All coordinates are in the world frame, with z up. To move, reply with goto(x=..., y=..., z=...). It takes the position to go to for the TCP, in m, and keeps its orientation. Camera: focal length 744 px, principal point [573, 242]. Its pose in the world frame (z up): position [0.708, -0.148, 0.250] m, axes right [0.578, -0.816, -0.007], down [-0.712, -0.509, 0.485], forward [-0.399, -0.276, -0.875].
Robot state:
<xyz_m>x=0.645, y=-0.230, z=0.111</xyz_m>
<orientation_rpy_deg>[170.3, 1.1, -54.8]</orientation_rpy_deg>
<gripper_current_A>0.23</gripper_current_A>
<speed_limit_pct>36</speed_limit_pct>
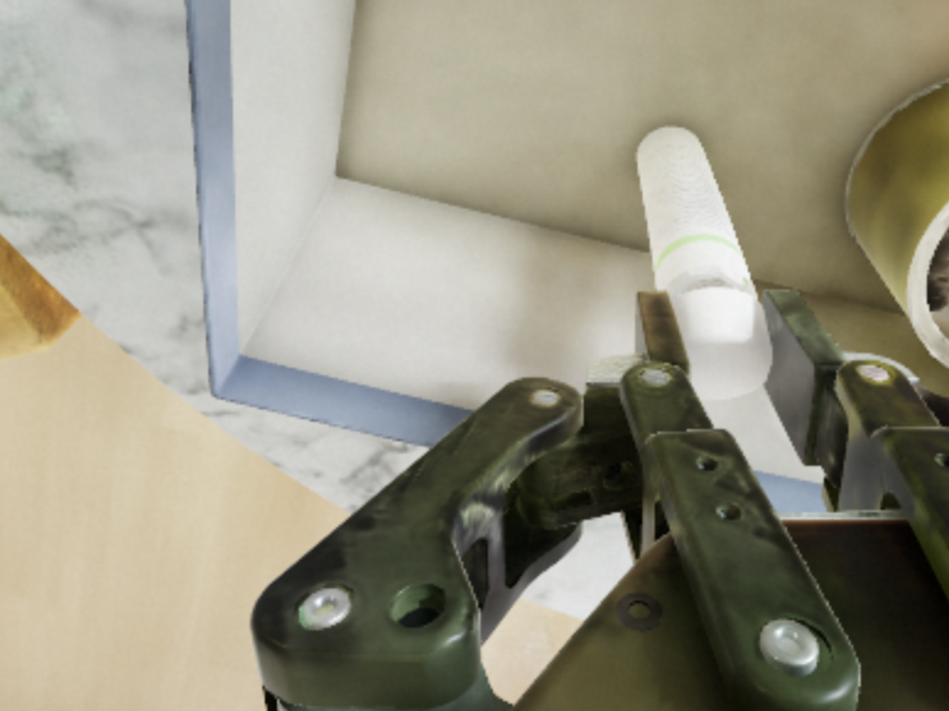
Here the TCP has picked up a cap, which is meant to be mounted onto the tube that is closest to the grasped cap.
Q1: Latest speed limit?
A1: 36%
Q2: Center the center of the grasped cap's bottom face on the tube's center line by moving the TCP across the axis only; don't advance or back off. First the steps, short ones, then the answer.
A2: Now at x=0.645, y=-0.230, z=0.111
Move by x=-0.001, y=-0.002, z=0.000
x: 0.645 - 0.001 = 0.644
y: -0.230 - 0.002 = -0.232
z: 0.111 + 0.000 = 0.111
Answer: goto(x=0.644, y=-0.232, z=0.111)
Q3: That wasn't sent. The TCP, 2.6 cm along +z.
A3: goto(x=0.645, y=-0.230, z=0.137)
